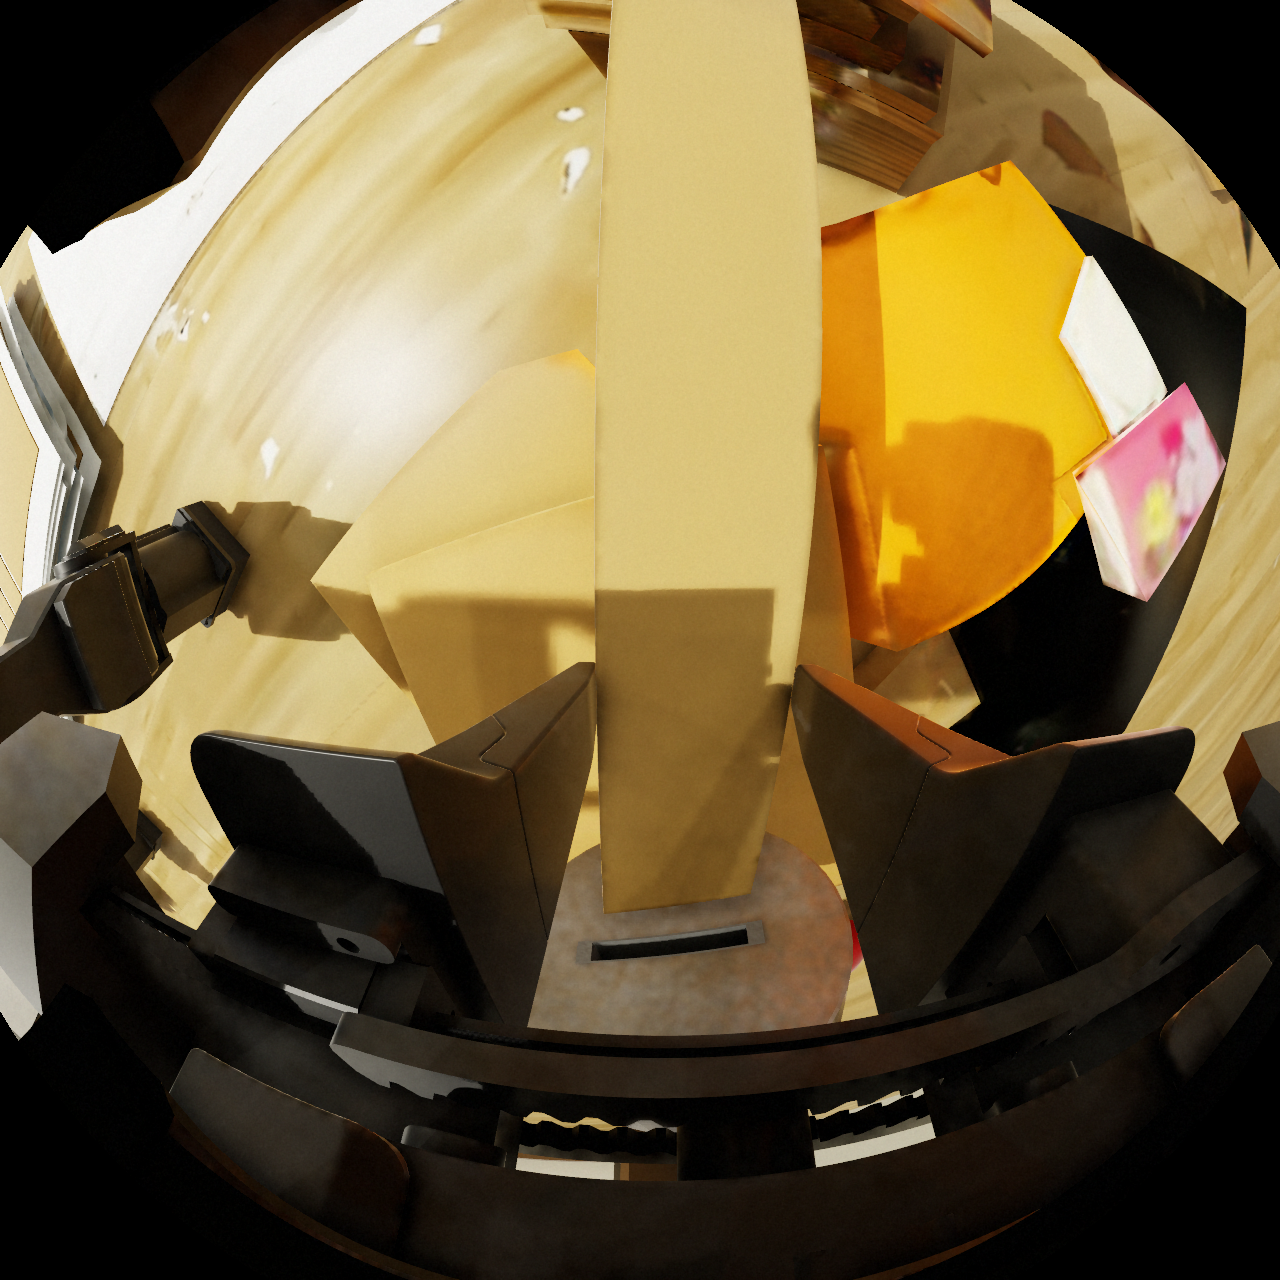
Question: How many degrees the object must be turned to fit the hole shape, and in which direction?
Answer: 10° clockwise
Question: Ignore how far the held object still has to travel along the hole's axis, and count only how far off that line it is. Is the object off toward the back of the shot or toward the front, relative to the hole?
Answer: Toward the back
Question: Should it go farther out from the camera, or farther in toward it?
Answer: Farther in toward the camera, 4.2 mm.
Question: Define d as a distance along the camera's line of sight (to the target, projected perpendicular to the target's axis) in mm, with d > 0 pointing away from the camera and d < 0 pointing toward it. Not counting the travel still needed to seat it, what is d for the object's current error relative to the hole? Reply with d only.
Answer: 4.2
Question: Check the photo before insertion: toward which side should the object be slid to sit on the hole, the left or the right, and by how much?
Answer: The left, 7.2 mm
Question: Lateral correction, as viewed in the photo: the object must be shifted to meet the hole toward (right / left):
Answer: Left
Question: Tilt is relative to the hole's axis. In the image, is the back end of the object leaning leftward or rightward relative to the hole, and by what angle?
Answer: Rightward, 15°
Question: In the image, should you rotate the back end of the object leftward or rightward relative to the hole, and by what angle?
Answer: Leftward, 15°
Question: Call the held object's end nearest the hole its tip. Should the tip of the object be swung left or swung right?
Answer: It should be swung right.
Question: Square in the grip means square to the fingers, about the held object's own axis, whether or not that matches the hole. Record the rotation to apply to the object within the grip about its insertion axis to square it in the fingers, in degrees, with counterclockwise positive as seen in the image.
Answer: -10°
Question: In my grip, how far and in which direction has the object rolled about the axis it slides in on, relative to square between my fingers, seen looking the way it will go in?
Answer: 10° counterclockwise
